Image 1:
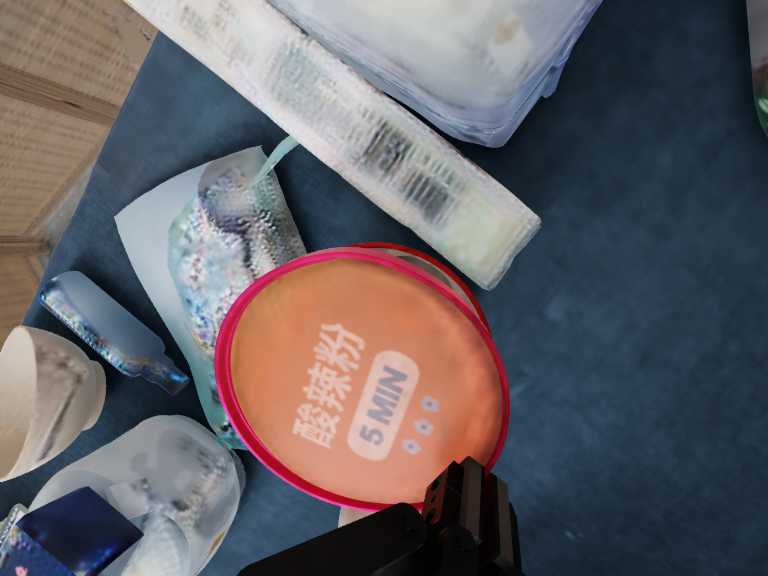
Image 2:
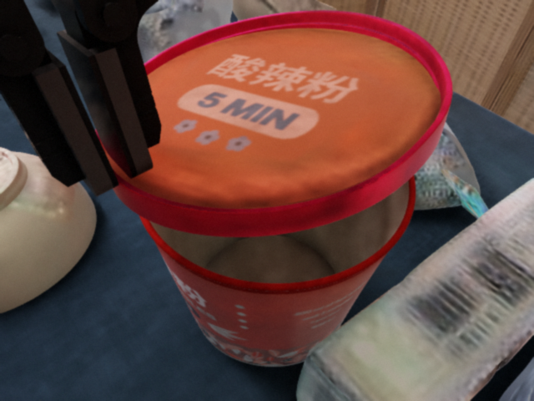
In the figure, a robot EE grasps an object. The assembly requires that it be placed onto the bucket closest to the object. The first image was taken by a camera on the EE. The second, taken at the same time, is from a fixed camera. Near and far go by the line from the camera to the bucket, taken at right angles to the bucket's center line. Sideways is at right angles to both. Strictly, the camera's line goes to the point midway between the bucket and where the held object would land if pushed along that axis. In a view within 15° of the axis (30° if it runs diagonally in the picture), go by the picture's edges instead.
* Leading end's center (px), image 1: (362, 383)
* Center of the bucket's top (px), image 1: (378, 358)
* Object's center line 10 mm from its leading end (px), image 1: (355, 395)
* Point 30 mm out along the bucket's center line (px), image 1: (365, 381)
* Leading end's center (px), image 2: (268, 117)
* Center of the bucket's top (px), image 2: (275, 167)
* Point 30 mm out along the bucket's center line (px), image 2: (277, 106)
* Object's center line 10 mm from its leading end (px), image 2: (265, 93)
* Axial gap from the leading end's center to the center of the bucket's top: 22.2 mm
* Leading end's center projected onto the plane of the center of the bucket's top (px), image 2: (267, 160)
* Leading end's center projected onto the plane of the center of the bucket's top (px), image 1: (372, 365)

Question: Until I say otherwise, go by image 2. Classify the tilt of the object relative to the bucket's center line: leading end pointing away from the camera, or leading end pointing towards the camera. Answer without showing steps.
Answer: Towards

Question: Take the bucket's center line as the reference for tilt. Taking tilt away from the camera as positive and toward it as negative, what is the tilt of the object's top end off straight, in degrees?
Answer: +6.2°

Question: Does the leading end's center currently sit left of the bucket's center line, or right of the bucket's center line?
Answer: Left

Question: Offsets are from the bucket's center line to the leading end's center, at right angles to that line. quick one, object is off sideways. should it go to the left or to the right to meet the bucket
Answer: to the right

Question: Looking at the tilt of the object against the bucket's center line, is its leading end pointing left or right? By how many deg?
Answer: 7.6° right

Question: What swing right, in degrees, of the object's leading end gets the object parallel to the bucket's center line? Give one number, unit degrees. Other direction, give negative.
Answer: -7.6

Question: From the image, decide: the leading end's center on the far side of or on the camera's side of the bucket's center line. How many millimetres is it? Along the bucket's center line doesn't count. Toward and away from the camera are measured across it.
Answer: 3.9 mm to the far side

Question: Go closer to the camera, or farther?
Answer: Closer.
